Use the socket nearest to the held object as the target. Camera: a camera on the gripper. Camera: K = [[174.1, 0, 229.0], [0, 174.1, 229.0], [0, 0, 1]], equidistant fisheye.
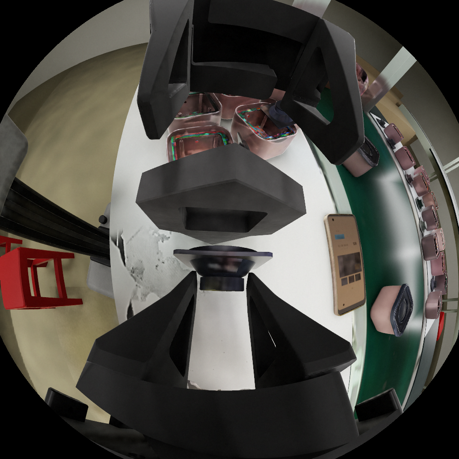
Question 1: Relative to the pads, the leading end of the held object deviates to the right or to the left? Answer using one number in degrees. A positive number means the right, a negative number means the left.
0
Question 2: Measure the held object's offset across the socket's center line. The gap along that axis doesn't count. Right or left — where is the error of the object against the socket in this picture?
Right
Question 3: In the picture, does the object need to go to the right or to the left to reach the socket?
It needs to go to the left.
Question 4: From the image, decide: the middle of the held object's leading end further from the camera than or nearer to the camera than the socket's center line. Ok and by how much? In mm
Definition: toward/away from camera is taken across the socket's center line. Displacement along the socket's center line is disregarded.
Hard to tell from this view: somewhere between 14 mm nearer and 3 mm nearer. I'd look again from closer, or from another side.
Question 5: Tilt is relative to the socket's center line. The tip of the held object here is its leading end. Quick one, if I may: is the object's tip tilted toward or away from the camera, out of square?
Away
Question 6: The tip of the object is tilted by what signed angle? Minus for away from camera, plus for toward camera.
-6°
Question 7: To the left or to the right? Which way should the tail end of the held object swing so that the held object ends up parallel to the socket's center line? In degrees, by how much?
1° right
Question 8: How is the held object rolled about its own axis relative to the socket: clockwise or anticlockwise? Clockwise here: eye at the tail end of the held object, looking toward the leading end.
Anticlockwise
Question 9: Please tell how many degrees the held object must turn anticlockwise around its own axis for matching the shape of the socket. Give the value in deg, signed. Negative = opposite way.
-6
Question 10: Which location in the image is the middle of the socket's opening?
[220, 222]
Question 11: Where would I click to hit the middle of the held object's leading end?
[222, 253]
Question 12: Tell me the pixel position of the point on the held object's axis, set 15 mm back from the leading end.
[222, 276]
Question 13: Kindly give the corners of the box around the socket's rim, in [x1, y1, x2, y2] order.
[177, 206, 269, 232]
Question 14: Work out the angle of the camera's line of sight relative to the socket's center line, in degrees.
73
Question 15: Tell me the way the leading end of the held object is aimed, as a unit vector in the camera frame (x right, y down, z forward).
[0.02, -0.94, 0.35]
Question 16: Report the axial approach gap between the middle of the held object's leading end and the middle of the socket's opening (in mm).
22
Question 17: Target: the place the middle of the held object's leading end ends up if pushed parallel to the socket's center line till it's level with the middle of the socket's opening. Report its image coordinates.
[223, 220]
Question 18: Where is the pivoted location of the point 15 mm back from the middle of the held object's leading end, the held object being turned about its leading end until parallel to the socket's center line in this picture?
[222, 276]
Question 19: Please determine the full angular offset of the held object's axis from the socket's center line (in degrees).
6
